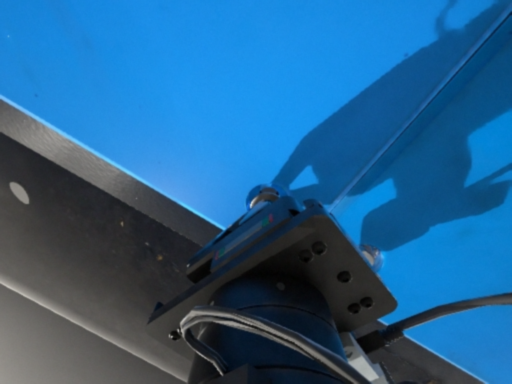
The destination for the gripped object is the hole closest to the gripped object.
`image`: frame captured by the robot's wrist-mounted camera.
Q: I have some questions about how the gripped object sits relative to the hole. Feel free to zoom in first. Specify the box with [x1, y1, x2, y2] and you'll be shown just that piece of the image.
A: [230, 160, 330, 260]
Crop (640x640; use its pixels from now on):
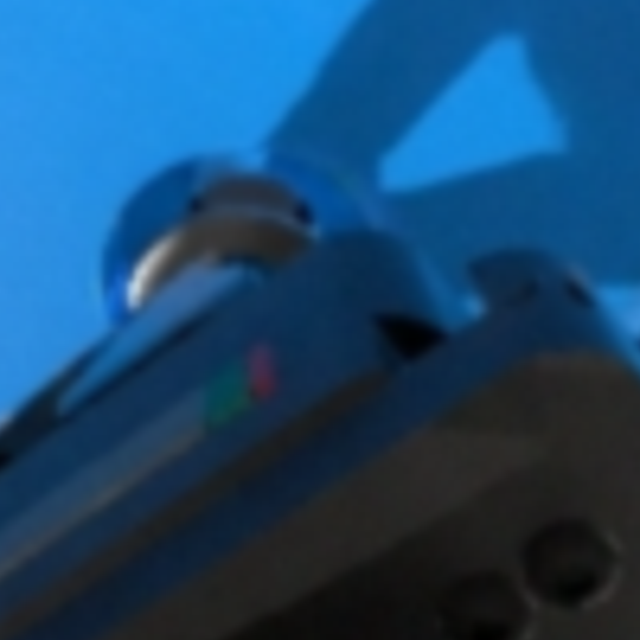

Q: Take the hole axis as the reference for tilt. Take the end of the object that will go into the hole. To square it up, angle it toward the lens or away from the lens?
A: Away from the lens

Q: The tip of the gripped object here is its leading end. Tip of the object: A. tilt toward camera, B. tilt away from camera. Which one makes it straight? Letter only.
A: B

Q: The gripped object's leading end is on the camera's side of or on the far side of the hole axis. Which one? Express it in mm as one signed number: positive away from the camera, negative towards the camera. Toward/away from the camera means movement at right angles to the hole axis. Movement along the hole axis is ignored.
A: -0.4
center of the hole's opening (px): (242, 283)
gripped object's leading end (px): (240, 299)
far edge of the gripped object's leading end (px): (228, 385)
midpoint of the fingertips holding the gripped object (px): (202, 331)
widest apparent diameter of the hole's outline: 283 px
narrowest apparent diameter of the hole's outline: 253 px
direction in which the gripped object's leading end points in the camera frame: [0.09, -0.50, 0.86]
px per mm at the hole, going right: 7.1
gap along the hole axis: 5.9 mm
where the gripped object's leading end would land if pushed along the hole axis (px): (243, 280)
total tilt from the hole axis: 7.3°
